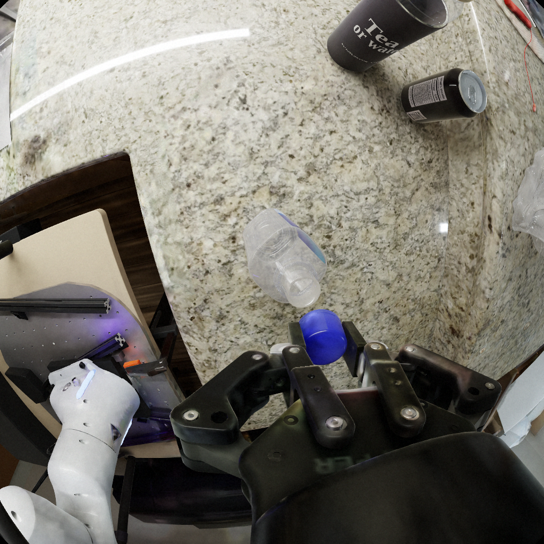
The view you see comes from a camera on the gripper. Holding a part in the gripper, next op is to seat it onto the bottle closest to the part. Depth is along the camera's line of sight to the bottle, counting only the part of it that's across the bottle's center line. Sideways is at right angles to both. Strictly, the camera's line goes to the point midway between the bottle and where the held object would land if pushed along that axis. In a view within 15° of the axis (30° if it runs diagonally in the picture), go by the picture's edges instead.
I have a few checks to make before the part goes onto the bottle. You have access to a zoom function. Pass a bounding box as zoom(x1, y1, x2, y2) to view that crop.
zoom(250, 240, 360, 350)
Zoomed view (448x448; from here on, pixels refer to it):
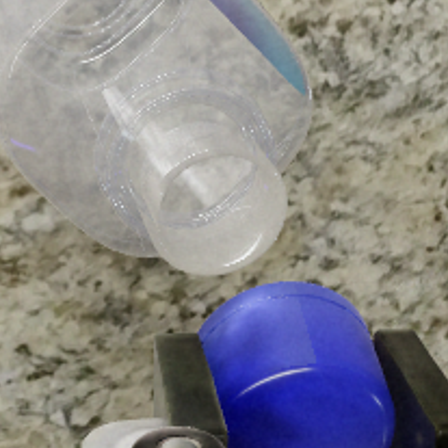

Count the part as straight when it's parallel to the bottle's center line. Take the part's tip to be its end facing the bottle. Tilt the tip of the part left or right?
Left

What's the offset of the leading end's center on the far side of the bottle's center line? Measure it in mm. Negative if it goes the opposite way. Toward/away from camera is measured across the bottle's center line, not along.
18.7

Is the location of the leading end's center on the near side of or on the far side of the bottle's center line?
Far side

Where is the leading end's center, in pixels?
(280, 357)

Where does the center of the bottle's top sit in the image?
(218, 213)

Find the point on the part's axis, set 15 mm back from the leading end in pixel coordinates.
(294, 413)

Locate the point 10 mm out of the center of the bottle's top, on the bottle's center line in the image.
(234, 239)

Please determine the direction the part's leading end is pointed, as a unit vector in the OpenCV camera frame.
[0.00, -0.41, 0.91]

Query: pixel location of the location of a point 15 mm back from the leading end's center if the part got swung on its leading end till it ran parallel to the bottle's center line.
(308, 410)

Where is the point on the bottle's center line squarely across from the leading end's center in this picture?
(251, 269)

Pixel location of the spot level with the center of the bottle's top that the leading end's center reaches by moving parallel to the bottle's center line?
(247, 297)
